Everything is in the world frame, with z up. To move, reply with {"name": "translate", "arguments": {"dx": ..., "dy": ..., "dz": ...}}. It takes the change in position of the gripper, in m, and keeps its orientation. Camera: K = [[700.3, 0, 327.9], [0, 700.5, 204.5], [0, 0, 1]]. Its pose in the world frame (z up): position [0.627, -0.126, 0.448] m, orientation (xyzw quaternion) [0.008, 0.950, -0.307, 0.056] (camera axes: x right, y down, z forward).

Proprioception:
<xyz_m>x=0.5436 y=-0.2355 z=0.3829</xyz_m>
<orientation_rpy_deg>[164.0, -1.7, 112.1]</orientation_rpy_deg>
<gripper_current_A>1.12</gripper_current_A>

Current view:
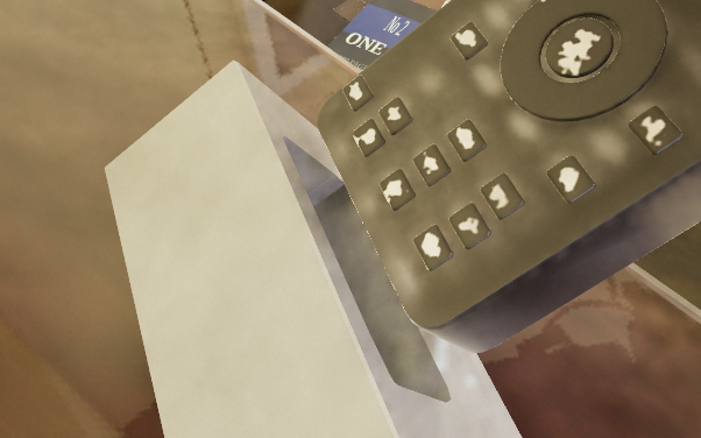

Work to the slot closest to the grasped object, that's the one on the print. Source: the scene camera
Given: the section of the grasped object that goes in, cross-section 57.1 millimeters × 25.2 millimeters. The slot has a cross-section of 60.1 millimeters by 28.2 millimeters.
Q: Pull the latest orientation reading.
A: [164.0, -1.7, 112.1]

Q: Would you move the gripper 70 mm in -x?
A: {"name": "translate", "arguments": {"dx": -0.0700, "dy": 0.0000, "dz": 0.0000}}

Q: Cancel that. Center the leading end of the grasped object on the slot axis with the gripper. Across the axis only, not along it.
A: {"name": "translate", "arguments": {"dx": -0.0017, "dy": 0.0010, "dz": -0.0023}}
